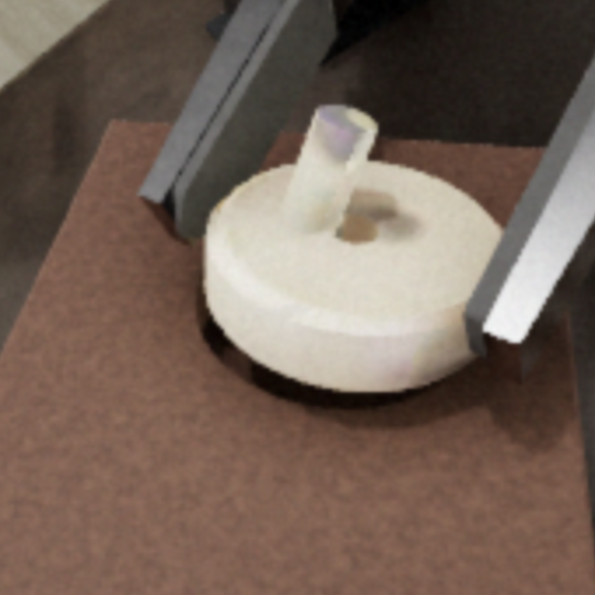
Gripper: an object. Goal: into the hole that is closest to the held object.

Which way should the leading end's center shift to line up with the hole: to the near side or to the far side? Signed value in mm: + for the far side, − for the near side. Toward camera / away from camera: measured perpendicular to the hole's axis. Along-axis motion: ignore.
+4.2
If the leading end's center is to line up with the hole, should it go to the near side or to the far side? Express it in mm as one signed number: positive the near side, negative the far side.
-4.2
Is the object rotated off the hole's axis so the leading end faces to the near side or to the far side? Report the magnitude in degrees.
near side, 6 degrees
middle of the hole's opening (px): (330, 300)
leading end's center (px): (345, 297)
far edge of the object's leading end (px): (350, 219)
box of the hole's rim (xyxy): [195, 212, 477, 408]
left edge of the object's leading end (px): (207, 280)
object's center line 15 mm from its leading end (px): (356, 212)
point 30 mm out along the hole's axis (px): (343, 142)
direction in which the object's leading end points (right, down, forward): [0.07, 0.81, 0.59]
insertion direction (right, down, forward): [0.13, 0.74, 0.66]
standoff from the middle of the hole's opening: 5.2 mm
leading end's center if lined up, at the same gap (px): (332, 276)
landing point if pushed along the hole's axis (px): (343, 321)
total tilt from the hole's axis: 7 degrees
